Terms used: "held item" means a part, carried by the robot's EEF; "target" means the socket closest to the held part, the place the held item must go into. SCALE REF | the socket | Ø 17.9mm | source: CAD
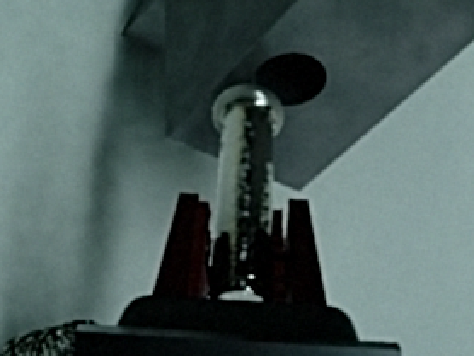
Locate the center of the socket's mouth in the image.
[289, 80]

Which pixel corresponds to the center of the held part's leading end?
[248, 110]

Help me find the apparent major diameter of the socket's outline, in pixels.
74

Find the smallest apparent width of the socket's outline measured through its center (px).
52

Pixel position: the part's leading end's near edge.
[244, 82]

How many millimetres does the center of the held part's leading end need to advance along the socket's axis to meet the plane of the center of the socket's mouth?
7 mm

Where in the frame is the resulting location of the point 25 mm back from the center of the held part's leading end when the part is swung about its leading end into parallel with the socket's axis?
[257, 193]

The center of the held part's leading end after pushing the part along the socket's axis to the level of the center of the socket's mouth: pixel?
[246, 88]

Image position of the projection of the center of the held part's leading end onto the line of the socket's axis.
[292, 102]

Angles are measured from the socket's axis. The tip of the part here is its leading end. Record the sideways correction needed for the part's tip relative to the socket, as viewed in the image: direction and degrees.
Left, 5°

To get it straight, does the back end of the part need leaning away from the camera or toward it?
Away from the camera

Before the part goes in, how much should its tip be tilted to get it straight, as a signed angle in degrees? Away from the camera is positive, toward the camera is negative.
-9°

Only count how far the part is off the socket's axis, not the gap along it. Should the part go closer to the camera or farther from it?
Closer

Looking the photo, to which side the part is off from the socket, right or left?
Left

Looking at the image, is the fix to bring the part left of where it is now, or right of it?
The fix is to bring it right.
